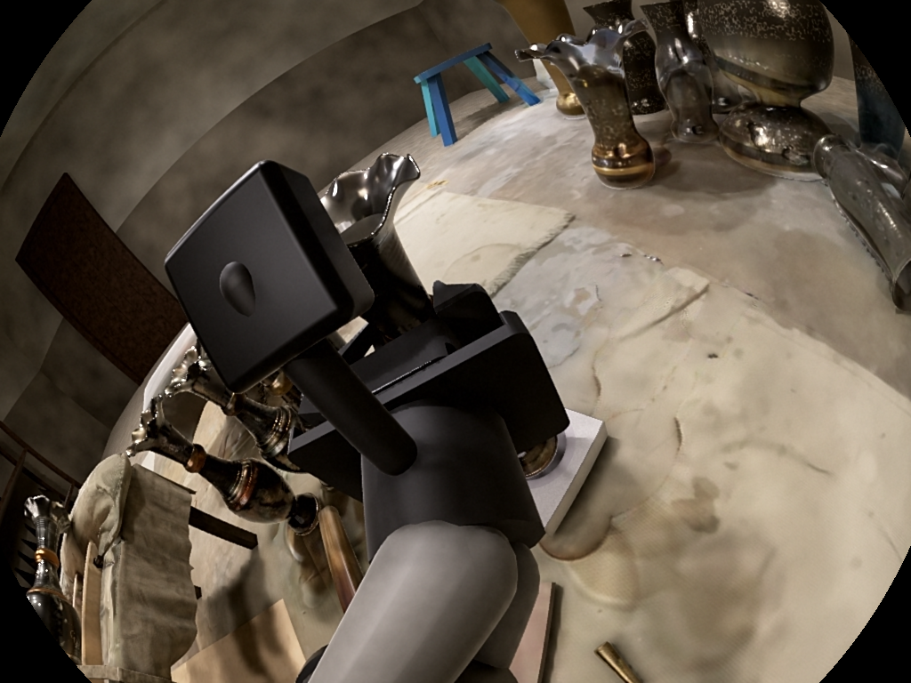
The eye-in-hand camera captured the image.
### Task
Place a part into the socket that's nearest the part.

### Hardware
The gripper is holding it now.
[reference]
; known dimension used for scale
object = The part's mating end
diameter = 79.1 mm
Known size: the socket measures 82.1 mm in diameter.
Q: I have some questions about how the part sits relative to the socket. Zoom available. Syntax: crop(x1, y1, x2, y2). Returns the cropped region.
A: crop(320, 260, 610, 550)
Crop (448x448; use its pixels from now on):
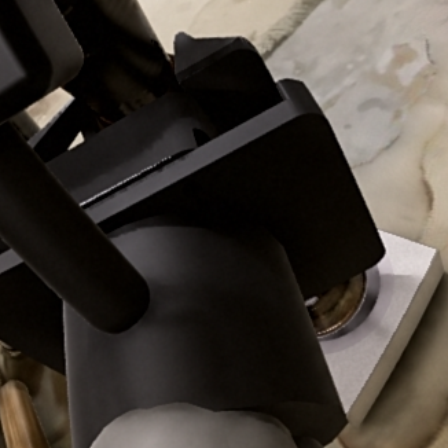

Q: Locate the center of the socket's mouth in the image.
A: (325, 287)

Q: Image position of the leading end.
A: (313, 285)

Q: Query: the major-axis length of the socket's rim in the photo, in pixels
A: 113 px

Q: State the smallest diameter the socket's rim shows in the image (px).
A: 97 px

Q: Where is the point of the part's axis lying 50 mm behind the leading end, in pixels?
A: (290, 260)

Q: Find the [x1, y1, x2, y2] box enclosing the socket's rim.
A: [272, 237, 380, 341]

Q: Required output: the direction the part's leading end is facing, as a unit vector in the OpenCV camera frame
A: [0.44, 0.56, 0.70]

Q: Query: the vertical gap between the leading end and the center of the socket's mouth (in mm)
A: 13.7 mm

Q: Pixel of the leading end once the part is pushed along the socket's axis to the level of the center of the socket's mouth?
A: (318, 292)

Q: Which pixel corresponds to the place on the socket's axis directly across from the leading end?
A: (319, 280)

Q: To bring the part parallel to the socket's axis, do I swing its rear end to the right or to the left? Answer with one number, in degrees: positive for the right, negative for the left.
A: -1

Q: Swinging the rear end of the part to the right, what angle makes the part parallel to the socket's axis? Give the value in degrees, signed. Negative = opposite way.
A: -1

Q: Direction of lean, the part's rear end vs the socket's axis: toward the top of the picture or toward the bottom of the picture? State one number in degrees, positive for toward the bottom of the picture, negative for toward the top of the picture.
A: 5

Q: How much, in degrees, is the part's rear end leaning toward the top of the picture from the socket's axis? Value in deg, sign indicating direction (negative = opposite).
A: -5

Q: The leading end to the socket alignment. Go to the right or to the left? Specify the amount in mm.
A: right, 5.0 mm

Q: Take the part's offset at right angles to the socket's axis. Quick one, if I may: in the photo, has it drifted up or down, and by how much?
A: Down, 2.6 mm

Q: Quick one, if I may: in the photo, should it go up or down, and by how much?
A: Up, 2.6 mm
